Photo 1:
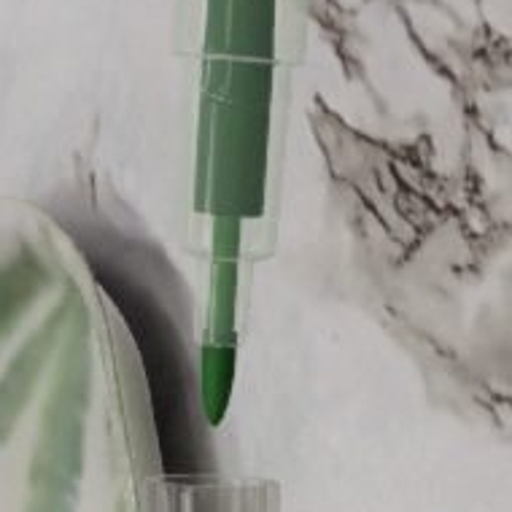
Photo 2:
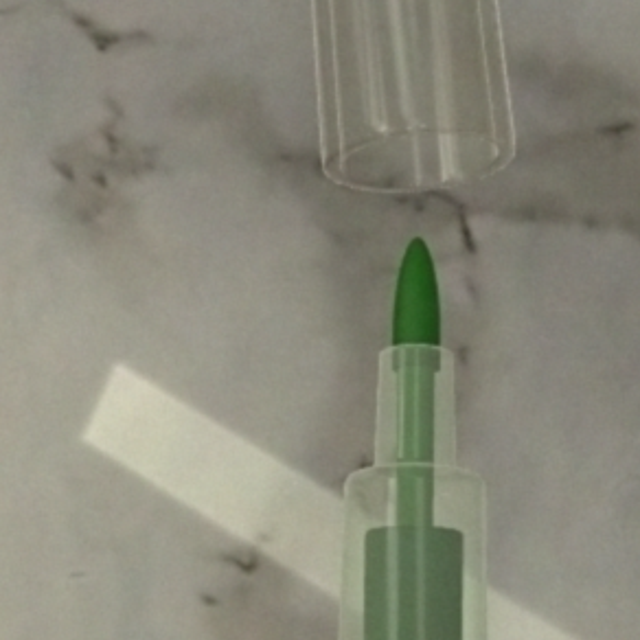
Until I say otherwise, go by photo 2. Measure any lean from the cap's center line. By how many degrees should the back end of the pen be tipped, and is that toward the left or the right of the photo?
6°, toward the right.
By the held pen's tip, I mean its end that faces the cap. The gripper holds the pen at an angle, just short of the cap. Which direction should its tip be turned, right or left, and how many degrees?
Left, 6 degrees
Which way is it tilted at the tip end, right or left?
right
